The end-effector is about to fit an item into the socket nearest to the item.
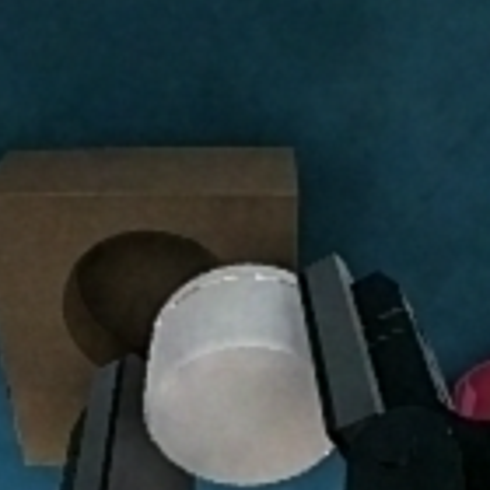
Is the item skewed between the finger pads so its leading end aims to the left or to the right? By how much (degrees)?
0°
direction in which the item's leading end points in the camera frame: [-0.01, -0.60, 0.80]

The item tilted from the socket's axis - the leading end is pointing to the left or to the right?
left

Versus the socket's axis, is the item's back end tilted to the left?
no
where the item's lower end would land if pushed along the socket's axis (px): (246, 324)
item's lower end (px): (245, 341)
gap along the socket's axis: 5.7 mm
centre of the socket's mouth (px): (151, 313)

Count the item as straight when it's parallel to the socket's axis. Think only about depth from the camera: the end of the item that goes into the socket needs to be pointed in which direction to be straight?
Away from the camera

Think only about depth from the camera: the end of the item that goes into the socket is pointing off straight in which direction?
Toward the camera

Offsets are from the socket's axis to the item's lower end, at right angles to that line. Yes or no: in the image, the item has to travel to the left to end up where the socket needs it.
Yes

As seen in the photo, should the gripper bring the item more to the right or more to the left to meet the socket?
It should bring it more to the left.
